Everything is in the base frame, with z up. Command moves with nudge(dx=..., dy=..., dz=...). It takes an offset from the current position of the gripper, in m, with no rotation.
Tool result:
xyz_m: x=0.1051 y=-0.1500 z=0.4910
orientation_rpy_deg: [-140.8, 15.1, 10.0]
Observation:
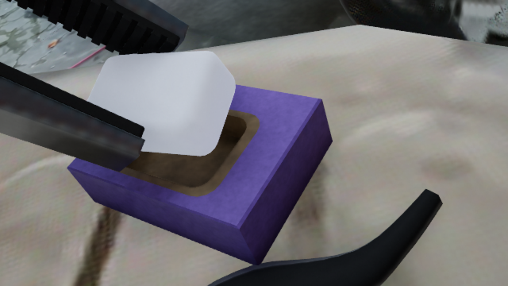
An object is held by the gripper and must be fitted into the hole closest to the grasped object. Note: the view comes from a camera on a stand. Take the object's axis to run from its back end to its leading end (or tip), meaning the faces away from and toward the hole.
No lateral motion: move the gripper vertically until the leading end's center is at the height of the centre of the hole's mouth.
nudge(dx=0.0000, dy=0.0000, dz=-0.0059)
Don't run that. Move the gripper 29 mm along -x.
nudge(dx=-0.0290, dy=0.0000, dz=0.0000)
